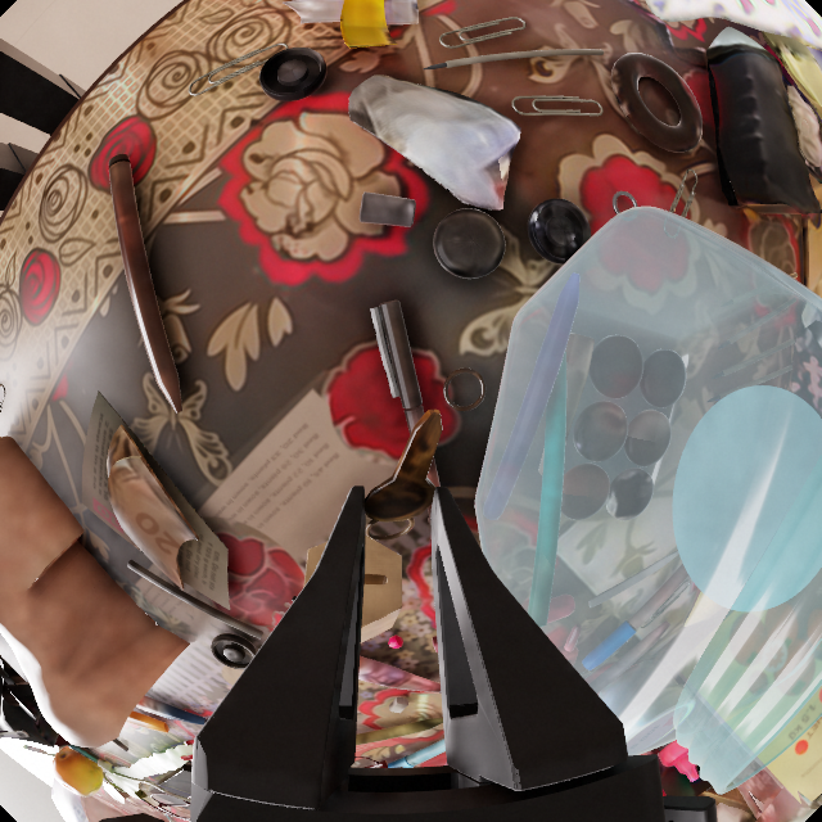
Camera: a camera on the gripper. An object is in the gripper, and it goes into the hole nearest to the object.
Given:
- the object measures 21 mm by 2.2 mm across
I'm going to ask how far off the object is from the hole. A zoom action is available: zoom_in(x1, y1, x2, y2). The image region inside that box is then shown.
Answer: zoom_in(210, 370, 500, 660)
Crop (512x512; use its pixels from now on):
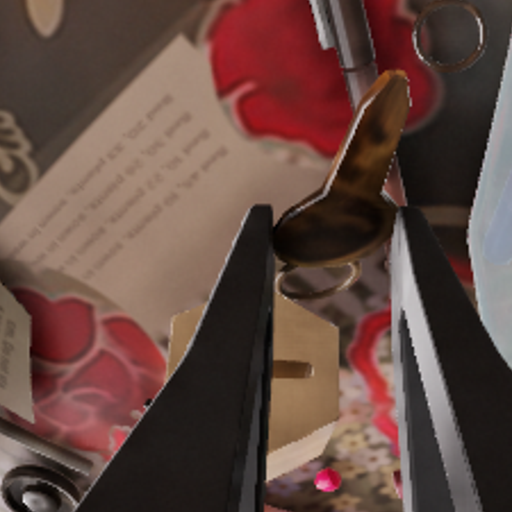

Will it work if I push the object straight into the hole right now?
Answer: Not yet. Swing the object's tail end 6 deg left and 7 deg to the near side, pivoting on its leading end. Turn it 12 deg clockwise, as seen from its tail end. Shift the object 8.4 mm left and 10.6 mm to the near side. Then push it straight in.

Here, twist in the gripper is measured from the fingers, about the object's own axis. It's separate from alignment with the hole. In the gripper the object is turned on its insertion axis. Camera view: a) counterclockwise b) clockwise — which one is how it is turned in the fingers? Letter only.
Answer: a
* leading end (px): (308, 298)
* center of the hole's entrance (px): (253, 367)
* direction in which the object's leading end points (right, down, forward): [-0.24, 0.74, 0.63]
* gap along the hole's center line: 12.3 mm
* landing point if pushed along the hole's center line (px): (303, 323)
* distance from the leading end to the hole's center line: 13.5 mm
